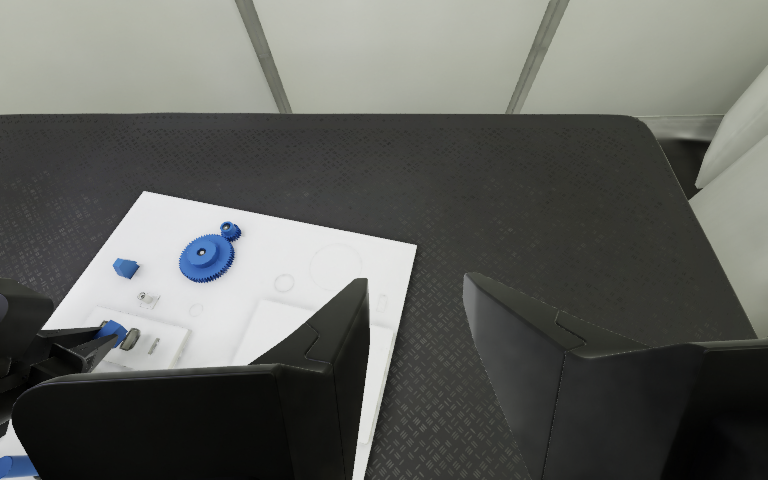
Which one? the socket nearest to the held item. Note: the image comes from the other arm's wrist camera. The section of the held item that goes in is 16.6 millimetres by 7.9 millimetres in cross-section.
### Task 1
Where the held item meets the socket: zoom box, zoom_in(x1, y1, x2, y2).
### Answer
zoom_in(60, 290, 160, 390)
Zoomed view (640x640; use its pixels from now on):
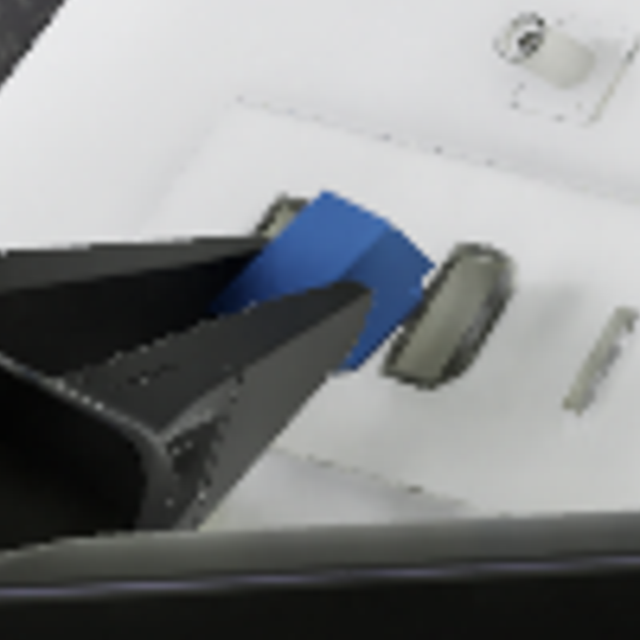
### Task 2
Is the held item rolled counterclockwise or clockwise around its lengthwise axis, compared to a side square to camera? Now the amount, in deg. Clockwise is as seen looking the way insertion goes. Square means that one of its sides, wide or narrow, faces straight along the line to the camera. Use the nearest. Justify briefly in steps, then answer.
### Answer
Across its leading end, its midline runs from [325, 371] to [413, 279]
Square to the camera, that would run from [318, 366] to [420, 284]
So it's rolled about 10° counterclockwise
=> 10° counterclockwise
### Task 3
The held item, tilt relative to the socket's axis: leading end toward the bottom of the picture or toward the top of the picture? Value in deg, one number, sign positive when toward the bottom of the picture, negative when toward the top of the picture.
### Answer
9
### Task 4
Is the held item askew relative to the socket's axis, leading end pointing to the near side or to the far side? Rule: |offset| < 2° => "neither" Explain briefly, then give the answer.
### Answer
Leading end at [370, 325]
20 mm back along its center line: [316, 279]
If it were straight, that would be at [279, 290]
The difference has a component of 21.0 px to the near side
At about 5.7 px/mm, that's 21.0 / 5.7 = 3.7 mm
Its tail end leans asin(3.7 / 20) = 11° that way, so its leading end points to the far side
=> Far side
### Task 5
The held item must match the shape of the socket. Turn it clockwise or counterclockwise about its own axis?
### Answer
Counterclockwise
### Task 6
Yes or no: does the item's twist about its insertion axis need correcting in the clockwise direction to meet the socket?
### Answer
No
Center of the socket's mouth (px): [454, 316]
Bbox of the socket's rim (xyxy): [390, 252, 510, 378]
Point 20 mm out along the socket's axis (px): [372, 283]
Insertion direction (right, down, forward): [0.03, 0.51, 0.86]
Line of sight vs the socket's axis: 39°
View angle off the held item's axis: 31°
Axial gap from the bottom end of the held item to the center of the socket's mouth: 15.9 mm
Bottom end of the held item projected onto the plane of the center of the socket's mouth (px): [436, 350]
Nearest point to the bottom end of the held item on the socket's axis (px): [389, 290]
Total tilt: 14°
